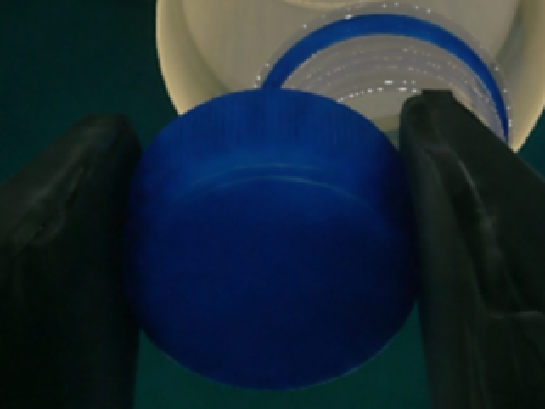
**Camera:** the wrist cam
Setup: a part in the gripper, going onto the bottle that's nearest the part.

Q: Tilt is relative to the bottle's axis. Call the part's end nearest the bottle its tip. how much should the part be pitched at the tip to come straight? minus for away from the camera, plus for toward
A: -9°
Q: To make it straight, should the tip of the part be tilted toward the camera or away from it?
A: The tip should be tilted 9° away from the camera.
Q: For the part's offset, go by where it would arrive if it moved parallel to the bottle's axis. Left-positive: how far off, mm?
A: 13 mm
